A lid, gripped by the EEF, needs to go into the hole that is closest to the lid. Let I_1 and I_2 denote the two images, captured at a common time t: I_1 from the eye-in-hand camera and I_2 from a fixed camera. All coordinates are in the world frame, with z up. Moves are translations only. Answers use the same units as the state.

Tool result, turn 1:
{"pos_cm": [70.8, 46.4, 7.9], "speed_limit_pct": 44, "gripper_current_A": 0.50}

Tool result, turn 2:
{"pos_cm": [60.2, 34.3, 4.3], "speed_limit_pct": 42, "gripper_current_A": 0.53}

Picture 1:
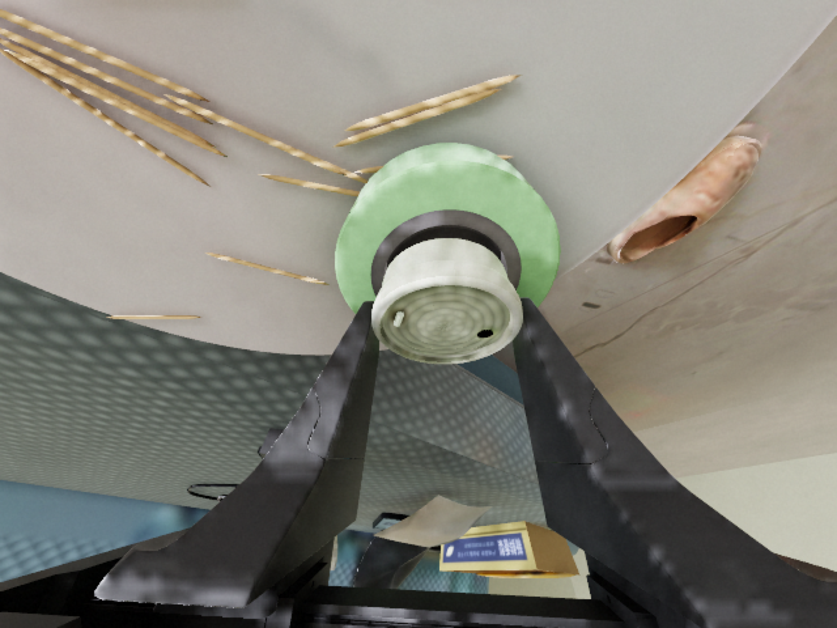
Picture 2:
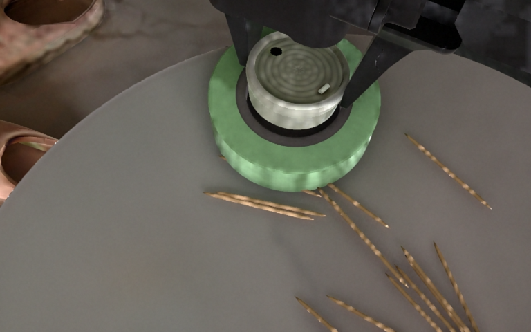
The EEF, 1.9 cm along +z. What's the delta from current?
[0.0, 0.0, 1.9]
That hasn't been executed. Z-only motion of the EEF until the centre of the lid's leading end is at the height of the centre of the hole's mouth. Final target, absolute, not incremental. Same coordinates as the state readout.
[60.2, 34.3, 3.4]
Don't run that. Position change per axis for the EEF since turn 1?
[-10.6, -12.1, -3.6]
